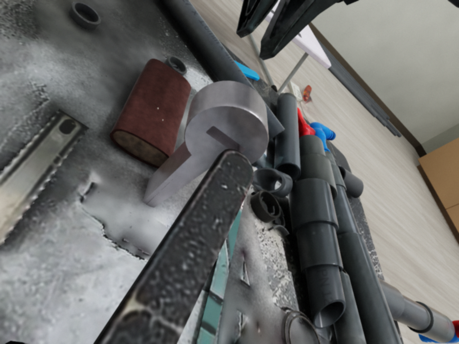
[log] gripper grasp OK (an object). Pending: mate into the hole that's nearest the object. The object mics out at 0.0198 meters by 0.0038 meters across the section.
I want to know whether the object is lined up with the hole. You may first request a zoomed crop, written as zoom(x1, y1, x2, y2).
zoom(140, 120, 350, 330)
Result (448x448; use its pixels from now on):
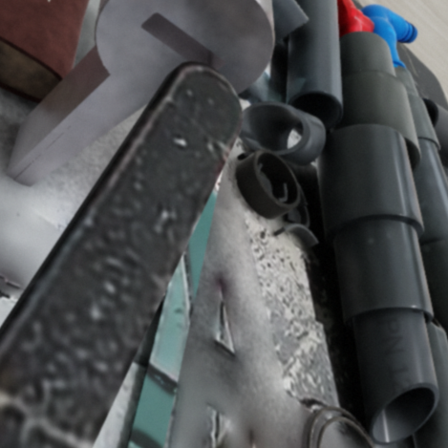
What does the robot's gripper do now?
Tilt the object's back end 18 degrees right and 7 degrees away from the camera, pivoting on its leading end. Turn it 3 degrees clockwise, as seen from its back end. Shift the object 0.008 m left and 0.003 m toward the camera. Then push it straight in.
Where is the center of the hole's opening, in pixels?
(184, 45)
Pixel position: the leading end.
(218, 78)
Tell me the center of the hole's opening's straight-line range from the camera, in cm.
15.5 cm
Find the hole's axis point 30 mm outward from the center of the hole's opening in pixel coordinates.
(177, 142)
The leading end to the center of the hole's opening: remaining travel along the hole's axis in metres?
0.008 m
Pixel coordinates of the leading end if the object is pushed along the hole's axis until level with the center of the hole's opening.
(218, 54)
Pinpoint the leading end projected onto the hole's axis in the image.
(182, 68)
